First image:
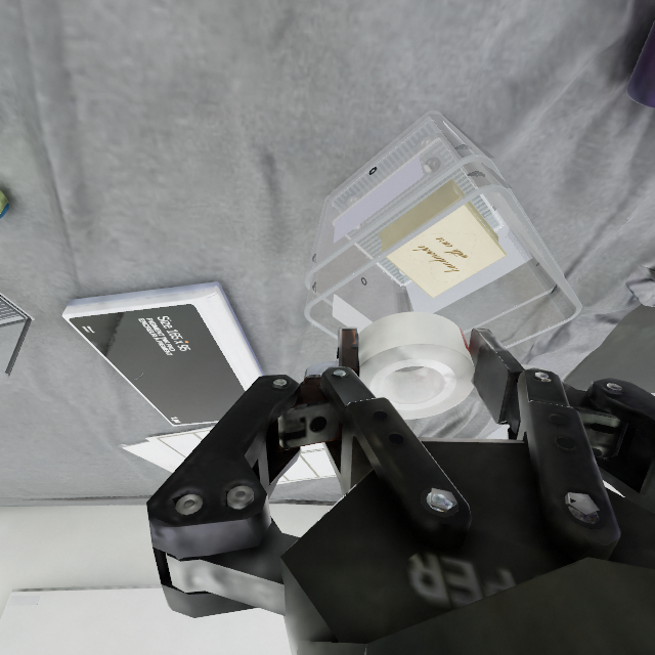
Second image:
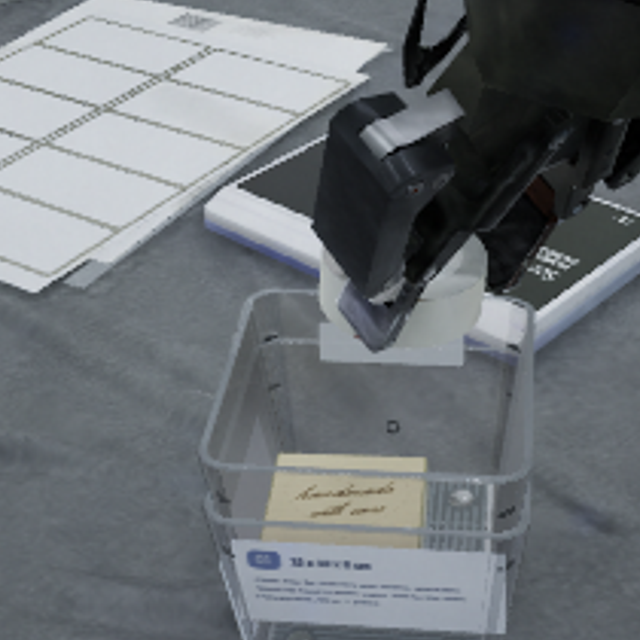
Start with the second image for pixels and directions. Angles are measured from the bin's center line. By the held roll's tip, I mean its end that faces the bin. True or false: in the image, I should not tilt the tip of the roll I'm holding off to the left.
True

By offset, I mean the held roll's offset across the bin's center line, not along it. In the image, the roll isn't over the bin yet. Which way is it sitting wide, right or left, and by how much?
Right, 8.2 mm

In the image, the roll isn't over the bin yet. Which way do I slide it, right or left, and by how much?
Left, 8.2 mm

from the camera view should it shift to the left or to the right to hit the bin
to the left

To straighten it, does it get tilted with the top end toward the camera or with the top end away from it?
Top away

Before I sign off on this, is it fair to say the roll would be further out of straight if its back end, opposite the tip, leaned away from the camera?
No

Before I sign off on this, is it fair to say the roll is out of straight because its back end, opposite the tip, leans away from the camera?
No

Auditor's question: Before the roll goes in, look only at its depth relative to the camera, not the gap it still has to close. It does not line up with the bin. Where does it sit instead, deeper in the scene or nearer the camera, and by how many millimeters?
Deeper in the scene, 19.2 mm

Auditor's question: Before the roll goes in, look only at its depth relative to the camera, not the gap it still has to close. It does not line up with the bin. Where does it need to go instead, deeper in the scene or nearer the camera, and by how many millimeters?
Nearer the camera, 19.2 mm

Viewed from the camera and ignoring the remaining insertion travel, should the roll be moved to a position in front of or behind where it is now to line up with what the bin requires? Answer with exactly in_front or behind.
in_front
